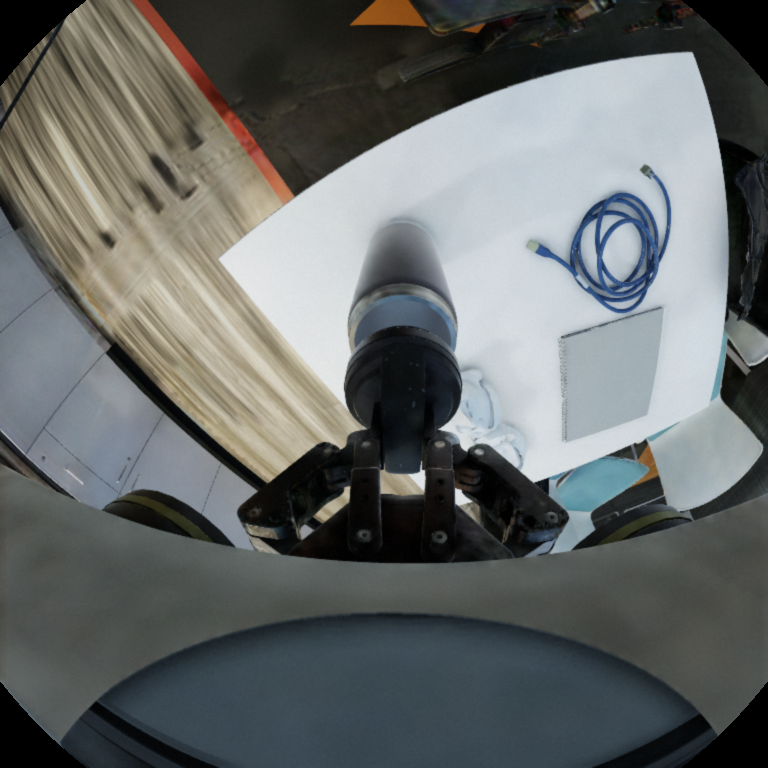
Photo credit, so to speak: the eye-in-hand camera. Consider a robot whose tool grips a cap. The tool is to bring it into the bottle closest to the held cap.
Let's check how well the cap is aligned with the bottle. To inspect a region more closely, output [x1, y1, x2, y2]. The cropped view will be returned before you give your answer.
[290, 230, 560, 500]
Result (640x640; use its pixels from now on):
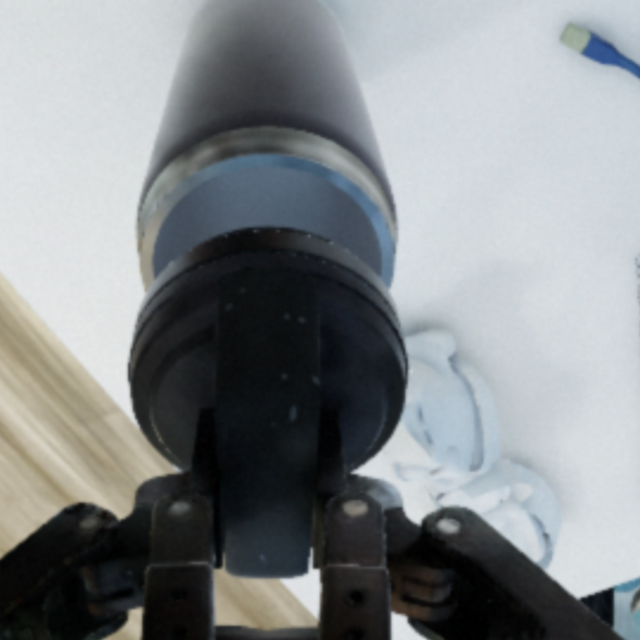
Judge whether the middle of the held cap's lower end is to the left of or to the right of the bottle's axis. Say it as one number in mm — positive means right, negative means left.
0
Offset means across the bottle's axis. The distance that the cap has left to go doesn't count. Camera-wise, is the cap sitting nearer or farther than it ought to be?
farther
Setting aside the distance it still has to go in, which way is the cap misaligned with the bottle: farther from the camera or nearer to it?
Farther
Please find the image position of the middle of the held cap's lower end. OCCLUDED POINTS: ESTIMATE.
(268, 327)
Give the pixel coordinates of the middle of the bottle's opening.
(267, 269)
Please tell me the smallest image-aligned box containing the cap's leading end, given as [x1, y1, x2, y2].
[151, 227, 385, 411]
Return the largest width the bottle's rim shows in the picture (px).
229
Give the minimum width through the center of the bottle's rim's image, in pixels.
190
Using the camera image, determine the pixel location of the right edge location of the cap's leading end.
(384, 327)
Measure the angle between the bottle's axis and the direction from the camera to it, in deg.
34
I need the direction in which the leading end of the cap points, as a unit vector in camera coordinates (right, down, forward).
[0.05, -0.65, 0.75]
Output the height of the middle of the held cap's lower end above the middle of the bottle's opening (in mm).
16
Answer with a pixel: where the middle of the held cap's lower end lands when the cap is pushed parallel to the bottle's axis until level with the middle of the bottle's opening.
(268, 295)
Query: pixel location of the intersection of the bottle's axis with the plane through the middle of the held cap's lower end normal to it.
(267, 300)
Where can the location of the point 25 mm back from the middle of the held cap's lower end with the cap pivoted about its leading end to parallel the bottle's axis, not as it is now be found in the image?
(268, 384)
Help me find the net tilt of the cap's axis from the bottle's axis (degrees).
0
